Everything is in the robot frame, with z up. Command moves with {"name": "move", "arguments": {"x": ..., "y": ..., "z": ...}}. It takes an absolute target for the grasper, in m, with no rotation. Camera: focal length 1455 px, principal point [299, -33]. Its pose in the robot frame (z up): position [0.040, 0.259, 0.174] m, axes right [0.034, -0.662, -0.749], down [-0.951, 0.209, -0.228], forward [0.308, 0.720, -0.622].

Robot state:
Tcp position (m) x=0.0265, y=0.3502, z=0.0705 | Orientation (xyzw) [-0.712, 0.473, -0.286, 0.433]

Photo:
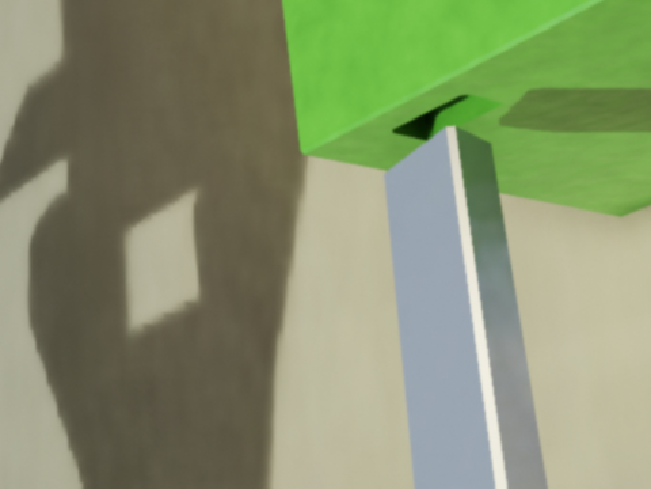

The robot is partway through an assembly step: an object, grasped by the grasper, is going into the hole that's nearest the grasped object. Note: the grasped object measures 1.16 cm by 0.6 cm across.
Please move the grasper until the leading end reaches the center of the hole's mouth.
{"name": "move", "arguments": {"x": 0.0325, "y": 0.3534, "z": 0.0653}}
